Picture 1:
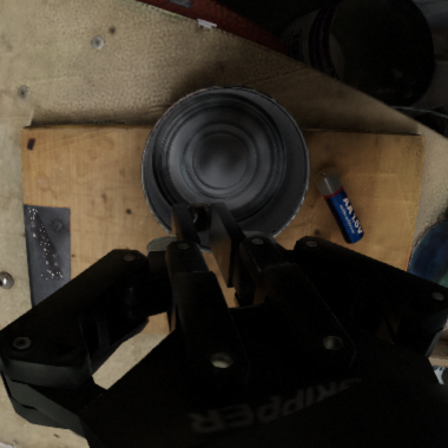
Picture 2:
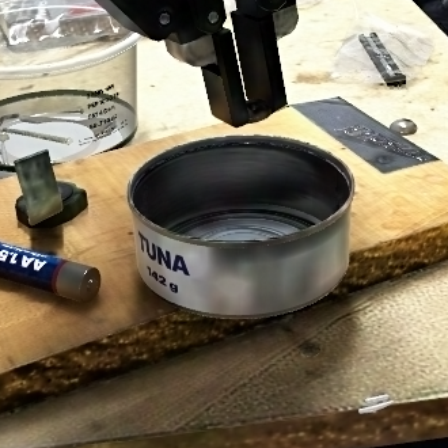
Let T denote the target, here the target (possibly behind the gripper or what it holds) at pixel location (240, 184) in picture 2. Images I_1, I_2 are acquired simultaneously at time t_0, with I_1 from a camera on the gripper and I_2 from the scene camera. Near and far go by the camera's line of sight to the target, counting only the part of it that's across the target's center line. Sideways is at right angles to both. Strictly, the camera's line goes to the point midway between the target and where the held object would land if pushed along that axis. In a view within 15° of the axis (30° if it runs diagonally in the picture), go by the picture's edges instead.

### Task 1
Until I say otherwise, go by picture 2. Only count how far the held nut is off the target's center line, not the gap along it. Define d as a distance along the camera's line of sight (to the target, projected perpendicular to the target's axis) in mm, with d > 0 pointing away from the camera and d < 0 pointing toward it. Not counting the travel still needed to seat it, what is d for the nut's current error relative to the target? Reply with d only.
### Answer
22
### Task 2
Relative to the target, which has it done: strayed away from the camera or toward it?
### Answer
away
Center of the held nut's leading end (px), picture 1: (197, 217)
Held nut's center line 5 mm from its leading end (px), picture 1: (199, 221)
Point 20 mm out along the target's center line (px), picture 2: (238, 135)
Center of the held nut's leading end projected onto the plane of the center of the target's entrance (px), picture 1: (195, 205)
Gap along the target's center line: 18 mm
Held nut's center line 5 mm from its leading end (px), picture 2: (250, 103)
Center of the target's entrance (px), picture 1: (228, 173)
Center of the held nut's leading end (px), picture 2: (253, 115)
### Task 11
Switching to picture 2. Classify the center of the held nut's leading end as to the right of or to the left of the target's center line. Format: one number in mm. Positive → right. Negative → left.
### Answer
6
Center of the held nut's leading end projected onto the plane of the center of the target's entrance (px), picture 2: (254, 158)
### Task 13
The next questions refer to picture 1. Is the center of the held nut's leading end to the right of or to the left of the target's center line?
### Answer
Left
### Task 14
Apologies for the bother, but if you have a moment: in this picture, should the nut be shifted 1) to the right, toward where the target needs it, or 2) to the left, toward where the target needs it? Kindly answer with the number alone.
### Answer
1
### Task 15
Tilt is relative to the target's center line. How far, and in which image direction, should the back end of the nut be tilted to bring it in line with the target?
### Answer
5° to the left
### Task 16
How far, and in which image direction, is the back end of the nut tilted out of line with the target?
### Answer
5° to the right
